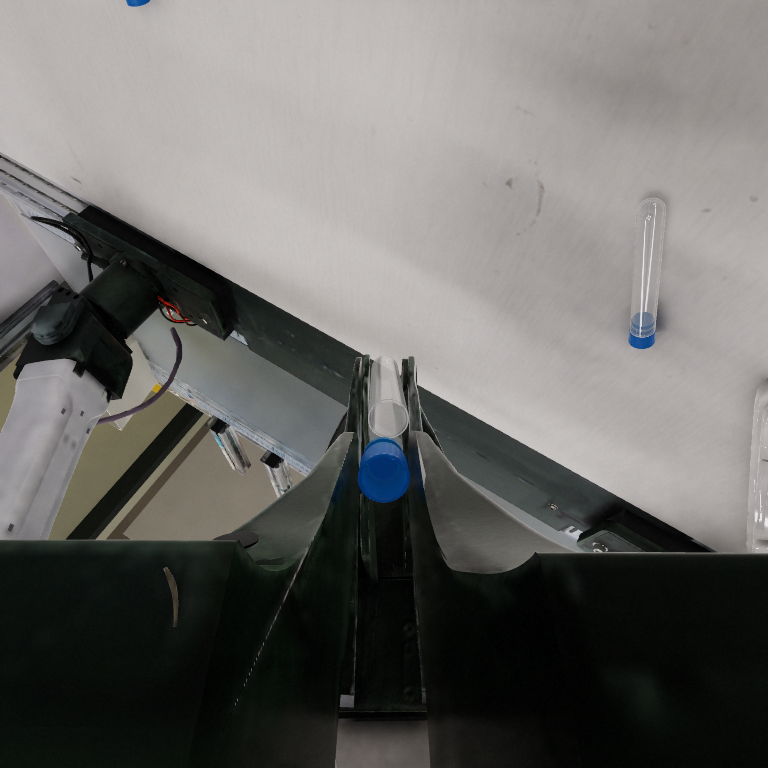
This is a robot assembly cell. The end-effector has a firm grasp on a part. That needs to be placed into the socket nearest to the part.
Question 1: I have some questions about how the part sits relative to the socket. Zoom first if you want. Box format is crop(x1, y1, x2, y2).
crop(340, 360, 460, 480)
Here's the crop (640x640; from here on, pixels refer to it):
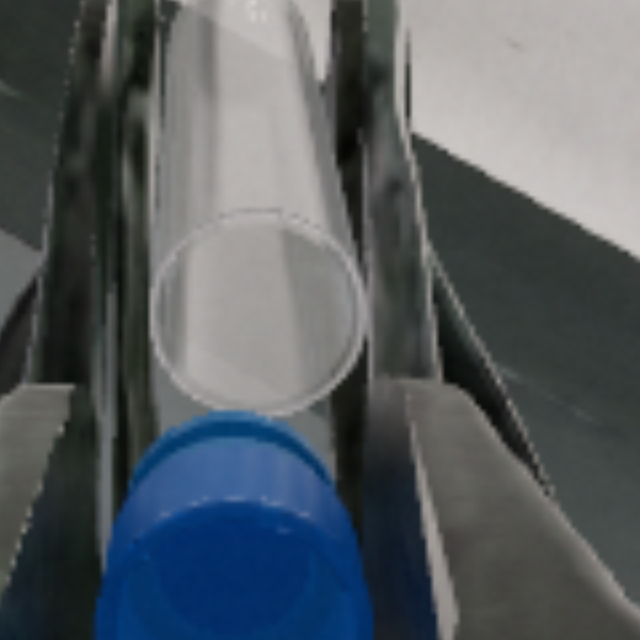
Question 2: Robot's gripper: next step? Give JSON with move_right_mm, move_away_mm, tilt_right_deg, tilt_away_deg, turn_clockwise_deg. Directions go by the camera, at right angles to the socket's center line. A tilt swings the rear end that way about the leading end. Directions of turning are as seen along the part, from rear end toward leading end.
{"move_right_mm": 1.9, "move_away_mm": -6.4, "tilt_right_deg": 0, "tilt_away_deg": 0, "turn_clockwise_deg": 0}
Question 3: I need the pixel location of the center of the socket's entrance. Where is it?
(258, 314)
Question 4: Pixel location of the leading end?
(231, 500)
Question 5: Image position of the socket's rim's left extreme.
(155, 320)
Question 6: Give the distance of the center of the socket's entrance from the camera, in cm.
15.4 cm
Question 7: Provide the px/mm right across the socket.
18.1
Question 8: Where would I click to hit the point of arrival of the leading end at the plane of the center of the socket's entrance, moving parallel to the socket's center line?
(229, 425)
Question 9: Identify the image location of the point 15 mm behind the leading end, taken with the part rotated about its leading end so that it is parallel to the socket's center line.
(235, 618)
